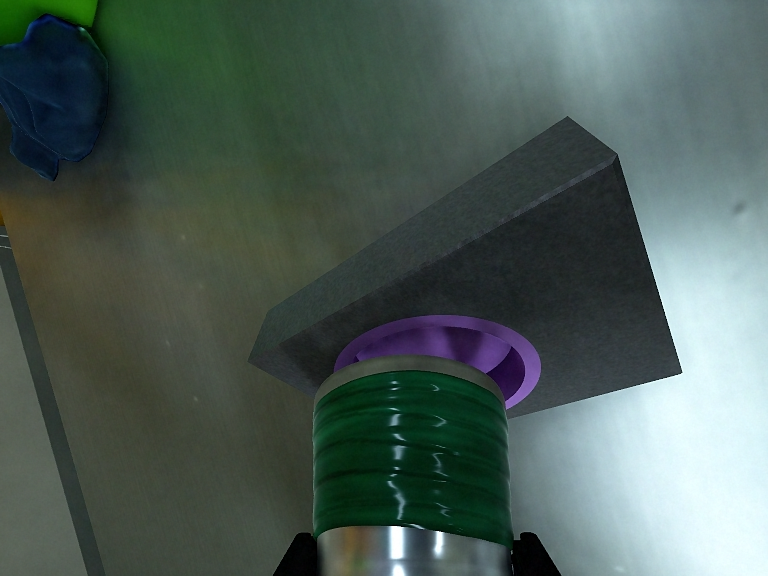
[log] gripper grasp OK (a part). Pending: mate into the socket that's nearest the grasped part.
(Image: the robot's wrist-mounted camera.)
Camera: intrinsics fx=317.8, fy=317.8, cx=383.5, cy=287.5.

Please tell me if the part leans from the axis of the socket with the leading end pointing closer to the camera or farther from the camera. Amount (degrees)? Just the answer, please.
farther, 1°
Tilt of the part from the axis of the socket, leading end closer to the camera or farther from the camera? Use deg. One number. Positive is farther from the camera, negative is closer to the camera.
1
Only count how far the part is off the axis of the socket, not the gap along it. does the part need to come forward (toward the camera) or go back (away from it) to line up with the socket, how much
back, 4.9 mm
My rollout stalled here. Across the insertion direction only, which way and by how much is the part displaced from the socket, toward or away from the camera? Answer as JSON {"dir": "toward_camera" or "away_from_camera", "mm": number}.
{"dir": "toward_camera", "mm": 4.9}
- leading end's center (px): (407, 408)
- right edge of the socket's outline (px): (524, 379)
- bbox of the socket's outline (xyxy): [347, 326, 524, 420]
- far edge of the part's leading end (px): (412, 446)
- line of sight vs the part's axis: 63°
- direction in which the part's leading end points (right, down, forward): [0.04, -0.67, 0.74]
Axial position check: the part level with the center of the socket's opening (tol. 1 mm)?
no
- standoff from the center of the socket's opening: 11.6 mm
